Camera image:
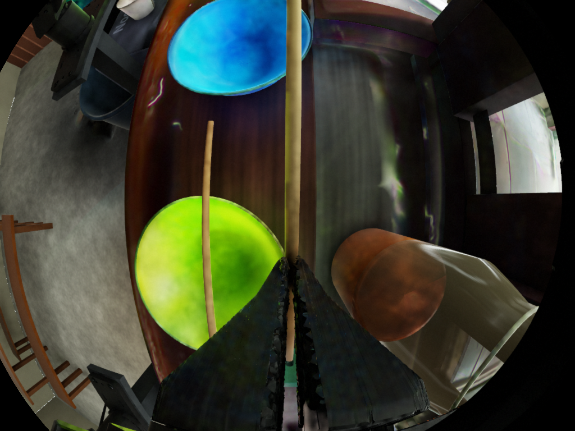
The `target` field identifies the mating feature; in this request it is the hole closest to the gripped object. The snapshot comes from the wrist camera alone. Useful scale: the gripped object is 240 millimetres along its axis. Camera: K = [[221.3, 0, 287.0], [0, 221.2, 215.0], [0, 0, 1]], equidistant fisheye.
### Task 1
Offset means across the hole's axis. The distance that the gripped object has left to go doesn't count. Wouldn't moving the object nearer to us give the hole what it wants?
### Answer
No

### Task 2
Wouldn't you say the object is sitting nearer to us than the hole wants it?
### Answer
Yes

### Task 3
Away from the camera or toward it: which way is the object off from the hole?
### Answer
toward
